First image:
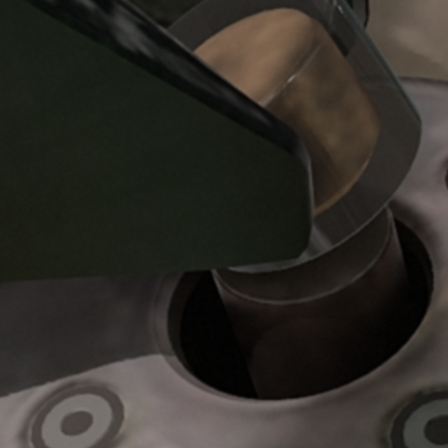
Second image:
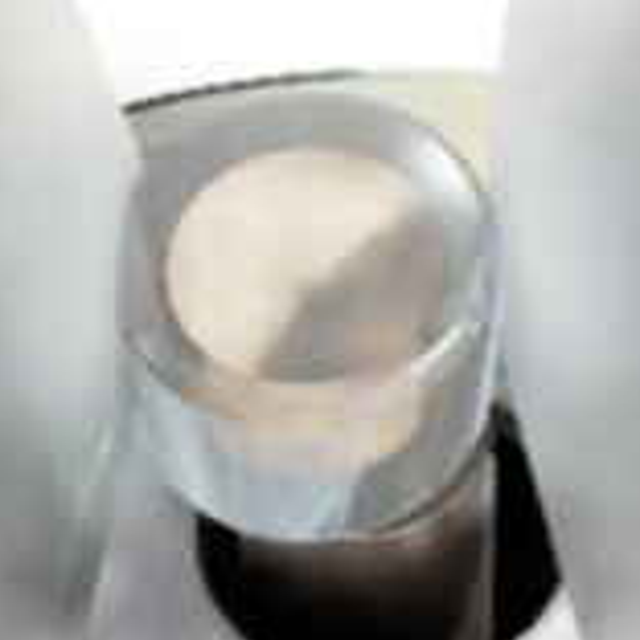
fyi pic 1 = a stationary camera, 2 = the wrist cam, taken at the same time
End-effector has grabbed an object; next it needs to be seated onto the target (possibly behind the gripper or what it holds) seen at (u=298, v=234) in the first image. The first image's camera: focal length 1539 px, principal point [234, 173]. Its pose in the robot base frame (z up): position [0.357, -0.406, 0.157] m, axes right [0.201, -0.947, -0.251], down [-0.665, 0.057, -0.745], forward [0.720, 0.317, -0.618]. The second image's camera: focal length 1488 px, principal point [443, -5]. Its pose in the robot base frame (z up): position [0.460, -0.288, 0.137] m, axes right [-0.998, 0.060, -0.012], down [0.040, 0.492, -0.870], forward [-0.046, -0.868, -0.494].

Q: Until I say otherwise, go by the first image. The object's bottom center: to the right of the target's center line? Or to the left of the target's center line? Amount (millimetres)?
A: right, 2.7 mm
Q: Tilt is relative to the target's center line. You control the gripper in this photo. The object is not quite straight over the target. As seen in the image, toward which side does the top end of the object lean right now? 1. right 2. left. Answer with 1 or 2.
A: 2
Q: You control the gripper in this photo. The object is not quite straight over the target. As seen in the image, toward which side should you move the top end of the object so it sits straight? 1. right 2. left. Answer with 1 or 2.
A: 1
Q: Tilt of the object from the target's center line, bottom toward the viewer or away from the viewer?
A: toward
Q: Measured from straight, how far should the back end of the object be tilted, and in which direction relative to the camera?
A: 5°, toward the camera
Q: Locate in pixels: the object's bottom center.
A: [311, 179]
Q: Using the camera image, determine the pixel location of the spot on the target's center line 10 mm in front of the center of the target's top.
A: [274, 156]
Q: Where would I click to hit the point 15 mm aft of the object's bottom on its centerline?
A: [228, 68]
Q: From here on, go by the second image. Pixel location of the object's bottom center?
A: [314, 372]
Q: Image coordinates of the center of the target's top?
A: [362, 432]
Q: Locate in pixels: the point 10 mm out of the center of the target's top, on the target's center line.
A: [356, 324]
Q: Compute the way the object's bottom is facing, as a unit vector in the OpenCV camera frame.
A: [-0.03, 0.68, 0.73]
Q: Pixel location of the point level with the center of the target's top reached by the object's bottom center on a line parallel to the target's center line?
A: [318, 416]
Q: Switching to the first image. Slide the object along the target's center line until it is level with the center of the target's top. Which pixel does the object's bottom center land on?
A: [320, 211]
